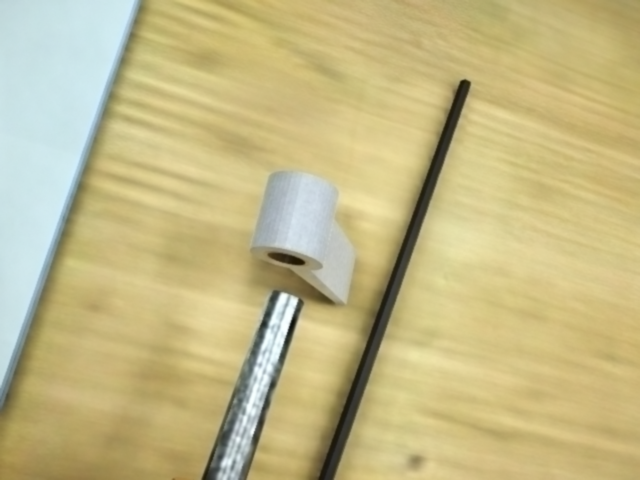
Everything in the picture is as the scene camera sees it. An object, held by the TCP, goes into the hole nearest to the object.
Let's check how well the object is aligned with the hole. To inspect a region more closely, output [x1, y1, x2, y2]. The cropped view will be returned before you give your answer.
[160, 220, 390, 450]
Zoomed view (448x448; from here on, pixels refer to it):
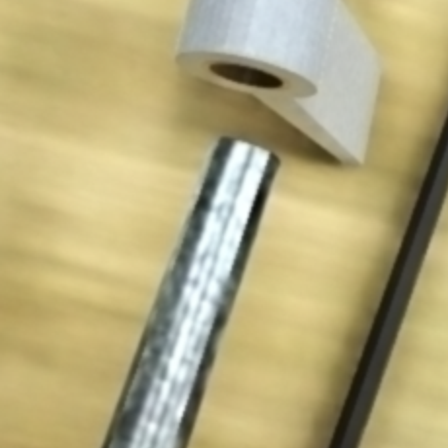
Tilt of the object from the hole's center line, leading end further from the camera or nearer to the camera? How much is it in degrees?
further, 6 degrees
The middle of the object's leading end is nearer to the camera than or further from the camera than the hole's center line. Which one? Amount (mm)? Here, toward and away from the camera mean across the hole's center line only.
nearer, 2.1 mm
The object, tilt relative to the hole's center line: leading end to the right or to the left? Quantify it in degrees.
right, 6 degrees
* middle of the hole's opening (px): [246, 75]
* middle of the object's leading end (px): [246, 150]
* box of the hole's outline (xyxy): [209, 63, 283, 87]
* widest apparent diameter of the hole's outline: 76 px
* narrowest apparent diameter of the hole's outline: 18 px
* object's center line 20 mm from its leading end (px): [199, 290]
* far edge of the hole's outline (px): [244, 84]
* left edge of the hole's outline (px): [208, 67]
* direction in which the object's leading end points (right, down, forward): [0.29, -0.88, 0.38]
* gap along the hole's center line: 10.9 mm
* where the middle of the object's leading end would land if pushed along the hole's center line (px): [264, 76]
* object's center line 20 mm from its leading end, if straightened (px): [213, 295]
